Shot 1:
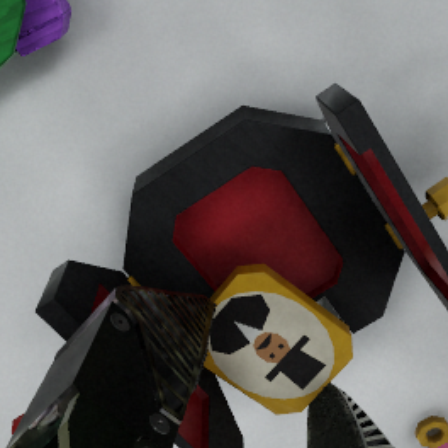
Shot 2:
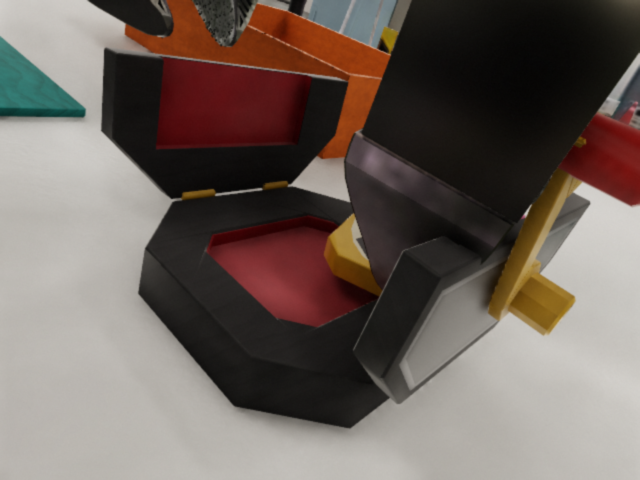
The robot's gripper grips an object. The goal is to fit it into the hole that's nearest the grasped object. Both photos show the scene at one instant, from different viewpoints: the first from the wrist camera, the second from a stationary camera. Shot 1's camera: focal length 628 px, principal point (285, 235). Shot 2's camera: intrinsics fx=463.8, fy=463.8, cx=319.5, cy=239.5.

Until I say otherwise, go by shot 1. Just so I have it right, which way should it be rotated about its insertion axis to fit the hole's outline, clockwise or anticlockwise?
Clockwise
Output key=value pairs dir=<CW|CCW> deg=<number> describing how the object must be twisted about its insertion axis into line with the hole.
dir=CW deg=17
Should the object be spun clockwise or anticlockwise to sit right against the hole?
clockwise
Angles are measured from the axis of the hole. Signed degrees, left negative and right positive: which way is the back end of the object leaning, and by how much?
-2°
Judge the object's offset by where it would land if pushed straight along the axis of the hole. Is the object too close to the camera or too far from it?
Too far
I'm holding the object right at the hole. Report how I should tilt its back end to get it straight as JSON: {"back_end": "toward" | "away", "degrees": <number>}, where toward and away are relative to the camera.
{"back_end": "away", "degrees": 8}
